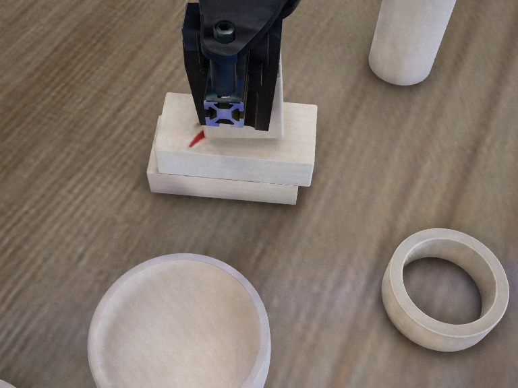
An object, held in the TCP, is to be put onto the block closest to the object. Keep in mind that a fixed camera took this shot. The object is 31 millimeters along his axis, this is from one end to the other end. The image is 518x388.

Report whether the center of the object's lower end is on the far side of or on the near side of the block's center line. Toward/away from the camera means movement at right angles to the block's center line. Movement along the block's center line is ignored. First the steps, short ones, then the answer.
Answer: Leading end at (244,109), block at (237,126)
Gap along the axis ≈ 3.5 mm
Pushed straight on, it lands at (244,115)
Its miss has a component of 10.6 px to the far side
Scale that way ≈ 2.02 px/mm
Offset = 10.6 / 2.02 = 5.2 mm
Final answer: far side
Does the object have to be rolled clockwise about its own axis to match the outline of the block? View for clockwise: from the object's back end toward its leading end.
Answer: yes
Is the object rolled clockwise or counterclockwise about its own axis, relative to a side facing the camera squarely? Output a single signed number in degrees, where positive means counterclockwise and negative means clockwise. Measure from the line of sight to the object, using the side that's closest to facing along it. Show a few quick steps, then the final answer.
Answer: Across its leading end, its midline runs from (205,109) to (284,109)
Square to the camera, that would run from (205,114) to (284,104)
So it's rolled about 8° clockwise
Final answer: -8
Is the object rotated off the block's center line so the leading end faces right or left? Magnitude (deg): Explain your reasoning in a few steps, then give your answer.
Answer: Leading end at (244,109)
10 mm back along its center line: (242,91)
If it were straight, that would be at (244,91)
The difference has a component of 2.3 px left
At about 2.73 px/mm, that's 2.3 / 2.73 = 0.8 mm
Its back end leans asin(0.8 / 10) = 5° that way, so its leading end points right
Final answer: right, 5°
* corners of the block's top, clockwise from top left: (166,90), (318,104), (314,164), (152,149)
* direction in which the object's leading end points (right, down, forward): [0.06, 0.55, 0.84]
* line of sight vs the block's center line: 39°
